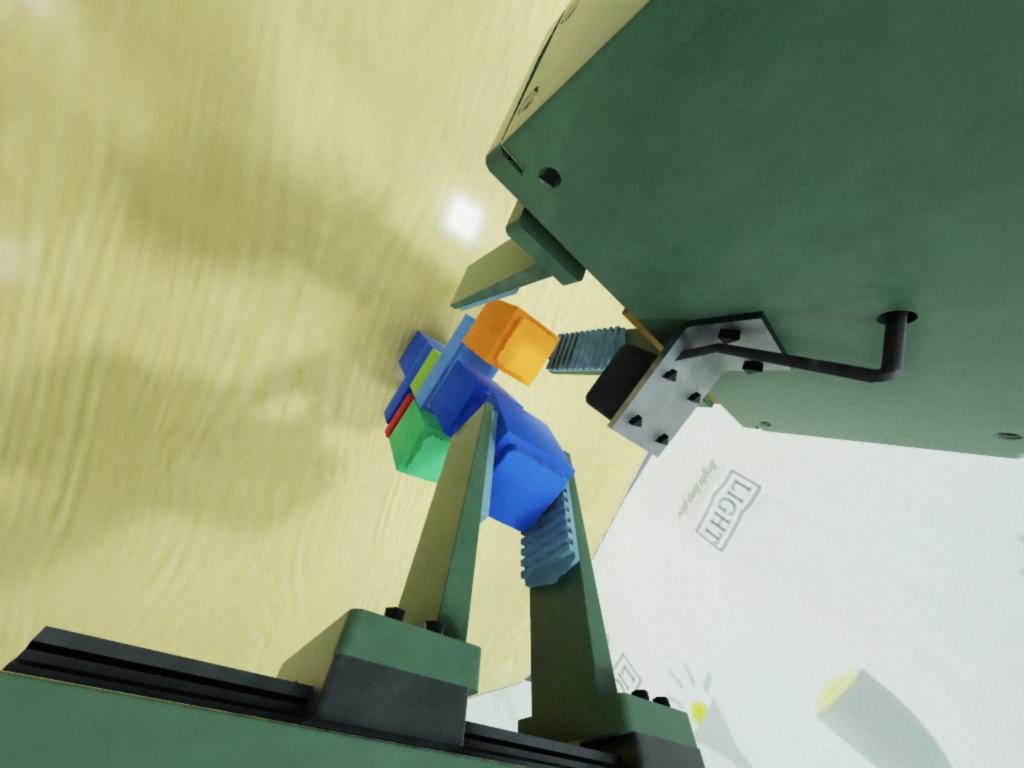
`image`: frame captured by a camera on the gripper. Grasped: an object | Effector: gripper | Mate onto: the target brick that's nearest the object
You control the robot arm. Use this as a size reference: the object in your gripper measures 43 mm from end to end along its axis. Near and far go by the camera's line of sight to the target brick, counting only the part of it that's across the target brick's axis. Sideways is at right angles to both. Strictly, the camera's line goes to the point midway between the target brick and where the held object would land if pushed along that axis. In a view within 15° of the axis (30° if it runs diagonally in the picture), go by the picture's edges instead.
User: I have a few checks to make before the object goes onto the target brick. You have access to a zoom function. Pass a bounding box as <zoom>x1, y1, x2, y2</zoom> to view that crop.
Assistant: <zoom>420, 330, 630, 540</zoom>
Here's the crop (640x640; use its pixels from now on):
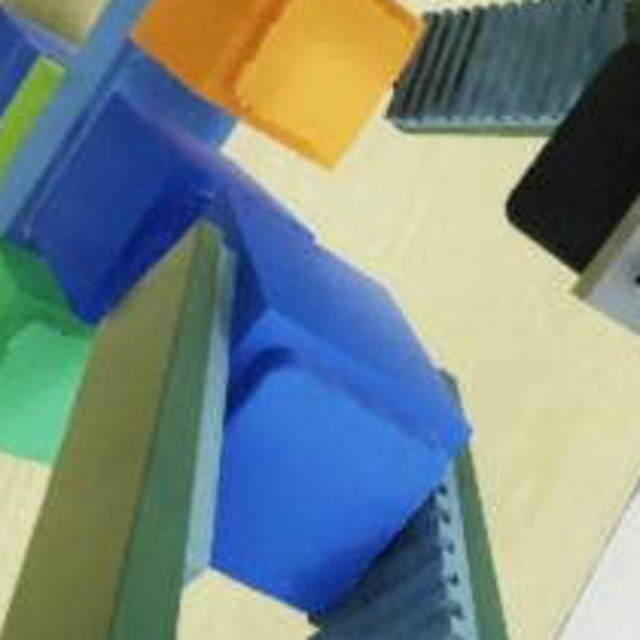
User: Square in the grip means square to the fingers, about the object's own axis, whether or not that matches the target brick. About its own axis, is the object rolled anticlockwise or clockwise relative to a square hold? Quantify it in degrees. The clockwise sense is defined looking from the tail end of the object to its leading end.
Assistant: 0 deg
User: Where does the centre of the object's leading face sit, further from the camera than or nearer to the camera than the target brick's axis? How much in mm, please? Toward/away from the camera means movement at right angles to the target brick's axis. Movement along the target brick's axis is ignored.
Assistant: 4 mm nearer
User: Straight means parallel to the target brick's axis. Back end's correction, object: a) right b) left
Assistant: a
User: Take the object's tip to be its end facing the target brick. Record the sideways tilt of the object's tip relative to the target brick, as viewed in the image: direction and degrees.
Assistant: Right, 11°
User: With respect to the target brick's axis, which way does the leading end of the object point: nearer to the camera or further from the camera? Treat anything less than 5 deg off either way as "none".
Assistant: further
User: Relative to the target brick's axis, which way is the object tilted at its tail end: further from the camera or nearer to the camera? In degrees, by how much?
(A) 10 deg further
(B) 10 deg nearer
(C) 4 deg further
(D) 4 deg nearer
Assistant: B
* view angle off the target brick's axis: 36 deg
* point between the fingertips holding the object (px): (280, 356)
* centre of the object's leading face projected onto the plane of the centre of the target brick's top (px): (205, 268)
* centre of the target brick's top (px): (211, 288)
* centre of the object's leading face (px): (246, 318)
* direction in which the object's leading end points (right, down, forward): [-0.18, -0.34, 0.92]
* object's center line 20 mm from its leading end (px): (268, 388)
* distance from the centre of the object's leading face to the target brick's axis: 4 mm
